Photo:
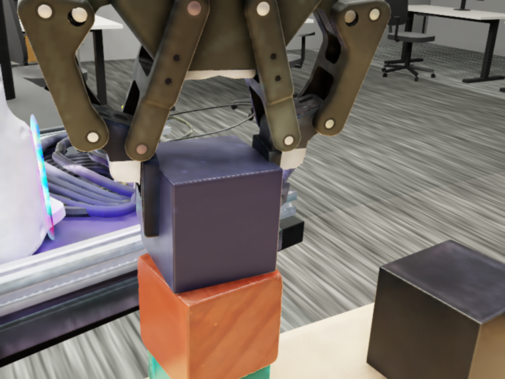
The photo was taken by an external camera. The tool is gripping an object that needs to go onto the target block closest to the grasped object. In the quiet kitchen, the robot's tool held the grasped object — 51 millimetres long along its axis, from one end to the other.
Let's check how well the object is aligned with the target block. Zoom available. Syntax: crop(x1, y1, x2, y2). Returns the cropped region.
crop(40, 100, 290, 350)
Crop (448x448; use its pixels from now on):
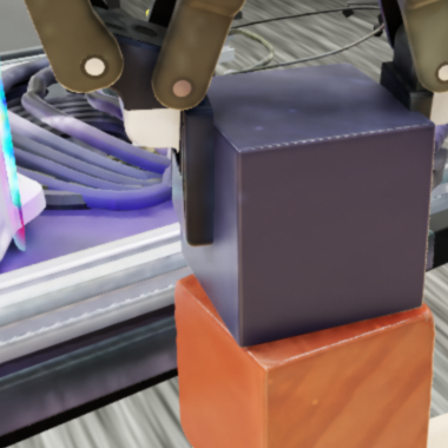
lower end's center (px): (297, 280)
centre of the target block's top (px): (302, 293)
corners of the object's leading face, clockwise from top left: (180, 254), (343, 225), (424, 308), (239, 350)
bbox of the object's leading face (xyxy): [180, 225, 424, 350]
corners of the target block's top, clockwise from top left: (173, 277), (328, 234), (437, 310), (268, 369)
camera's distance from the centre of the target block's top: 26.1 cm
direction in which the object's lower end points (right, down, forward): [-0.05, 0.92, 0.39]
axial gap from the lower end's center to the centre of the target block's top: 0.9 mm
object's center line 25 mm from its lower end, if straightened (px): (297, 194)
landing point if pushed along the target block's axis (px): (297, 283)

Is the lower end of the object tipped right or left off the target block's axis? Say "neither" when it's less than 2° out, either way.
neither

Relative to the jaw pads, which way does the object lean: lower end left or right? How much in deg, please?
0.0°

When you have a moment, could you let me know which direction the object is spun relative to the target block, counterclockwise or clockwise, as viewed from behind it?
Clockwise

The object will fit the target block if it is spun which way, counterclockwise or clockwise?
counterclockwise

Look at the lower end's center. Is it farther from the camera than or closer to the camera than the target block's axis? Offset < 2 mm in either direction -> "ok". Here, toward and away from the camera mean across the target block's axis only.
farther

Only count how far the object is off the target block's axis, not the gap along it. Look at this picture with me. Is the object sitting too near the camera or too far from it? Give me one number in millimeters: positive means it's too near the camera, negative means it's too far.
-5.0 mm

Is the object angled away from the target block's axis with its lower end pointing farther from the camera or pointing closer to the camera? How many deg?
1.2° farther

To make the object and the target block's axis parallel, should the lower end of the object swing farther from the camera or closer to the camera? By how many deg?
1.2° closer

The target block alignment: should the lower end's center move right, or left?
right

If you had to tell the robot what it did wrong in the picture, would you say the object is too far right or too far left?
I'd say it's too far left.

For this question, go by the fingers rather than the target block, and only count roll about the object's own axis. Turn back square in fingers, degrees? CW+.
+7.4°

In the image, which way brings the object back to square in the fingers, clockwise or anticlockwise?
clockwise

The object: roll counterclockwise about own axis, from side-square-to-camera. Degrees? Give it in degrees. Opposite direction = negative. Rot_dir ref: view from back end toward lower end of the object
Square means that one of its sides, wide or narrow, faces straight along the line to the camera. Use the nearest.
22.5
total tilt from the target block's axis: 1.4°
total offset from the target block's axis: 5.1 mm
